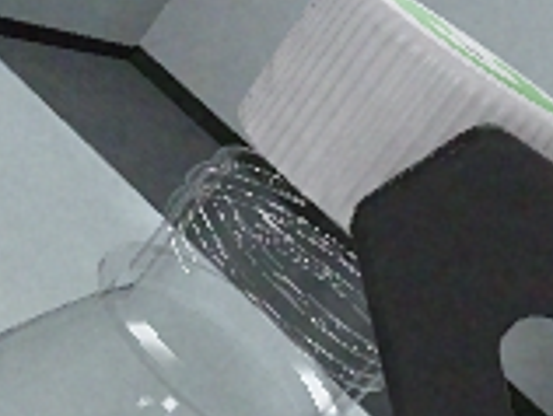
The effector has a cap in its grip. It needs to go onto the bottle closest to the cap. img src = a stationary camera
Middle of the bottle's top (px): (328, 229)
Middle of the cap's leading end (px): (368, 193)
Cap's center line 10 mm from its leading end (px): (429, 112)
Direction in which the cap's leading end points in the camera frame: [-0.54, 0.76, 0.36]
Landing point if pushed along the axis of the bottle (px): (336, 231)
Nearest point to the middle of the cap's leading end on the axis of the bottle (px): (361, 190)

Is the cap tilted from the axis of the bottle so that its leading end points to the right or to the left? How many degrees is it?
Right, 3°

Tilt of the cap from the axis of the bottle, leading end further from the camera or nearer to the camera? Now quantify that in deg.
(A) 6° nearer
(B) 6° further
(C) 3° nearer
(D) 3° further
D

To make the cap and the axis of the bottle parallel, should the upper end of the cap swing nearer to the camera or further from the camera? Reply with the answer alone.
Further
